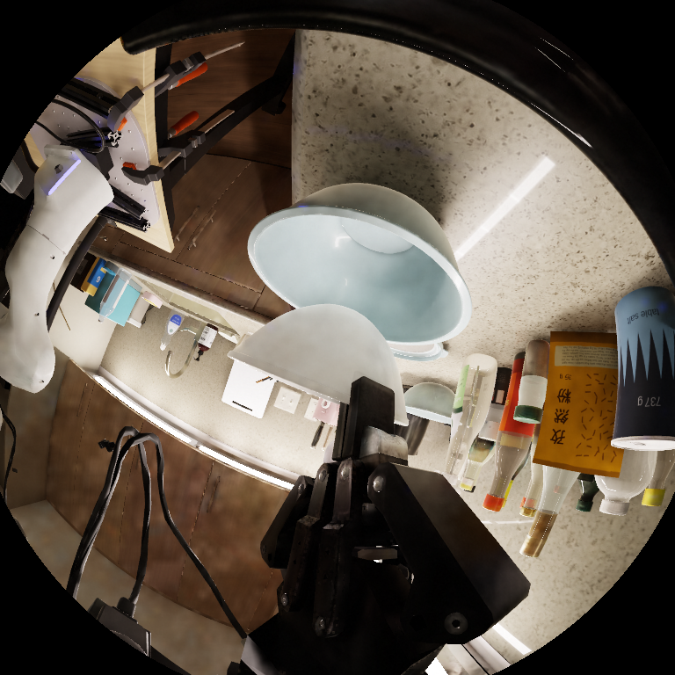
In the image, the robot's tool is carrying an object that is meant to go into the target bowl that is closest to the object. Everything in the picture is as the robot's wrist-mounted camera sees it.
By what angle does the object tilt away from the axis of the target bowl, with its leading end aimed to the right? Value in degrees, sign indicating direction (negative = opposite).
+0.4
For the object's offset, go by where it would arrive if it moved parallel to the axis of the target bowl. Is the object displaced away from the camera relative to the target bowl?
No
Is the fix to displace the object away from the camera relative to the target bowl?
Yes
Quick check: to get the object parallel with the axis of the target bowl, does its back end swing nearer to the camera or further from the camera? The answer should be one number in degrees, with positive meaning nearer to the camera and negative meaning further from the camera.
+0.7
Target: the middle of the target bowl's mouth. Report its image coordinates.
(353, 294)
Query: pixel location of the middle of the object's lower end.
(346, 315)
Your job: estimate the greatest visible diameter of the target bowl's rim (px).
216
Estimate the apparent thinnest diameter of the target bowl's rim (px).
104
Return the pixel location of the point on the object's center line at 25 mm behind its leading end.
(334, 346)
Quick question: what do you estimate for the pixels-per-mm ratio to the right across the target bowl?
1.3
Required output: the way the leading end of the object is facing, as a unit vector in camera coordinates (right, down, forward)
[0.35, -0.90, 0.26]
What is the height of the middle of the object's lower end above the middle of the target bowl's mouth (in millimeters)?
22.2
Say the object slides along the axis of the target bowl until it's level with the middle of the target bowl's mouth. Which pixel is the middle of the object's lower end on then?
(356, 289)
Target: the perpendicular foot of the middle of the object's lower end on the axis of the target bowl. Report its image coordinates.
(344, 319)
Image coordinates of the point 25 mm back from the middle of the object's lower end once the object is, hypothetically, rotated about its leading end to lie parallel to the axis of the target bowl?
(334, 346)
